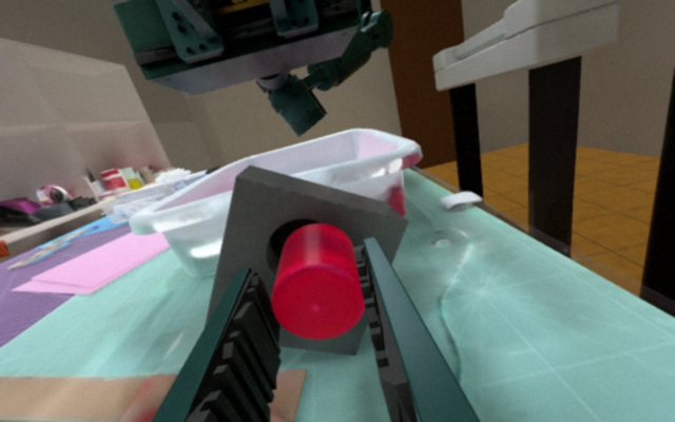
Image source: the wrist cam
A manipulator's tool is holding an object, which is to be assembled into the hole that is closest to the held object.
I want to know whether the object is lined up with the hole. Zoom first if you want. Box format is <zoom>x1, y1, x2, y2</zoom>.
<zoom>210, 140, 410, 340</zoom>
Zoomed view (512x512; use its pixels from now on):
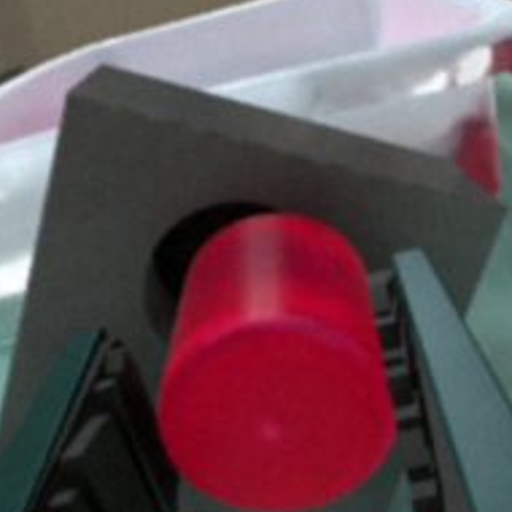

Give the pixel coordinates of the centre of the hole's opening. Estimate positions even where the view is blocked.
(235, 288)

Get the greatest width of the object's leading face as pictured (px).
184 px

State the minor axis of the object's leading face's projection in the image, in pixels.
156 px

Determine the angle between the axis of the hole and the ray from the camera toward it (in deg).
26 degrees

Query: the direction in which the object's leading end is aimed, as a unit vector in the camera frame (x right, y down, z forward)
[-0.07, -0.39, 0.92]

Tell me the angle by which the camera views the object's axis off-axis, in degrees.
32 degrees

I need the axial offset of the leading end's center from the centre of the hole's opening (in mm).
8.1 mm

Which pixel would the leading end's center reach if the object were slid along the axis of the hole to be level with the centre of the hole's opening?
(272, 273)

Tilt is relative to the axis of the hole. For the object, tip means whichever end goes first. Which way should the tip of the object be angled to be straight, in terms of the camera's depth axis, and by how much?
Away from the camera, 5°

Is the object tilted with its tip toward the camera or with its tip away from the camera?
It's tilted 5° with its tip toward the camera.

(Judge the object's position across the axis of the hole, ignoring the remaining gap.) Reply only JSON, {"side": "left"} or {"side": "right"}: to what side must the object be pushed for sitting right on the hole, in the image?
{"side": "left"}

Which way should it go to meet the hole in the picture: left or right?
Left

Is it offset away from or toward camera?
Toward

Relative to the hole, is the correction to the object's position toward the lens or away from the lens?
Away from the lens

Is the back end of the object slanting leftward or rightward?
It slants leftward.

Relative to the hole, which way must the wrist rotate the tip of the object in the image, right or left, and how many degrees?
Left, 5 degrees
